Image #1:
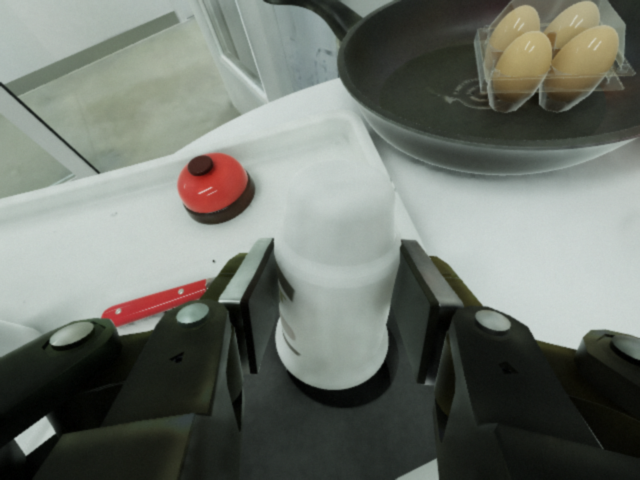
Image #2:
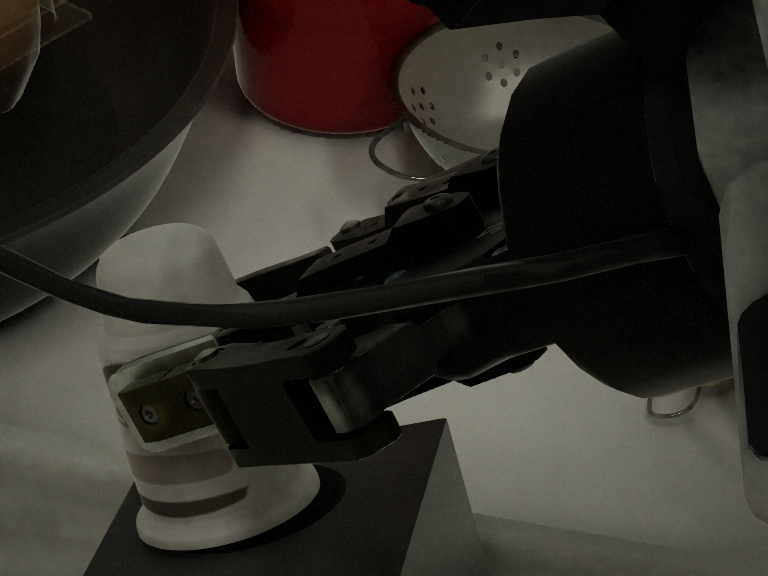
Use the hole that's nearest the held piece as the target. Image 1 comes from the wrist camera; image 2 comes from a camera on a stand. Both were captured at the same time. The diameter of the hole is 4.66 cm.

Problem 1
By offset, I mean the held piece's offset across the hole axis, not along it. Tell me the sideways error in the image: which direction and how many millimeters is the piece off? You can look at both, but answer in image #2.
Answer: Left, 6 mm

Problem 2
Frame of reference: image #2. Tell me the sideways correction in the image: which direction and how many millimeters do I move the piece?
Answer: Right, 6 mm

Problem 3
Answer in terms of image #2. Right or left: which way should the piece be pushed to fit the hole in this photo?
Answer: It should be pushed to the right.
